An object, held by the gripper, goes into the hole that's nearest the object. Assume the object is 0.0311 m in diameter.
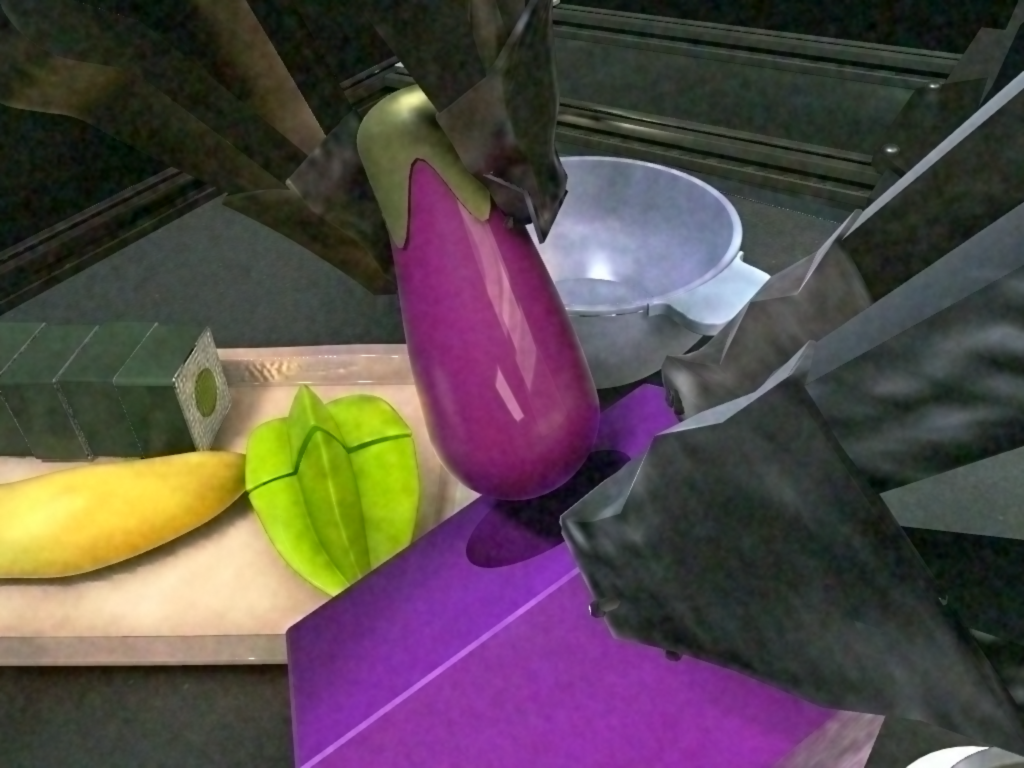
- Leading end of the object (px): [538, 493]
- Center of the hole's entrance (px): [547, 505]
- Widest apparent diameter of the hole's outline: 191 px
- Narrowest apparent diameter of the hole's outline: 71 px
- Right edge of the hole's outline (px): [628, 455]
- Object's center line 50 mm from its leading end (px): [453, 227]
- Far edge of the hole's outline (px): [530, 478]
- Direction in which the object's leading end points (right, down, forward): [0.30, 0.95, 0.11]
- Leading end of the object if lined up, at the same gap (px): [540, 493]
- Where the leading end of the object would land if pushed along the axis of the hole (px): [545, 505]
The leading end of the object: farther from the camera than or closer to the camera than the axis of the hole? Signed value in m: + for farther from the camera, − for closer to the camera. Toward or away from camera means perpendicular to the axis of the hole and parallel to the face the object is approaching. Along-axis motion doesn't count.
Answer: 0.0004
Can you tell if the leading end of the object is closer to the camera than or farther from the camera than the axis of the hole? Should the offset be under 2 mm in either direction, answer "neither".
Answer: neither
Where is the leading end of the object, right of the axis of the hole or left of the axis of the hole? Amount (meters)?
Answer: Left, 0.0004 m
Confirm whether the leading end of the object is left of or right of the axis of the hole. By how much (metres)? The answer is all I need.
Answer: Left, 0.0004 m
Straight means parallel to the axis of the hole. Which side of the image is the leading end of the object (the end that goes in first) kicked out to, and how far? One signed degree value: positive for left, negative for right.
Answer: 14°
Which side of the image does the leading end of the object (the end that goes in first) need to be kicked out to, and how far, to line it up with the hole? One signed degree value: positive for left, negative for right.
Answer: -14°
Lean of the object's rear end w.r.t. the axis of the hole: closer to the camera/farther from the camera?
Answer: Farther
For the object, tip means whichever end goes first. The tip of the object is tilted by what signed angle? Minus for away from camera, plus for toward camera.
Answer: +6°
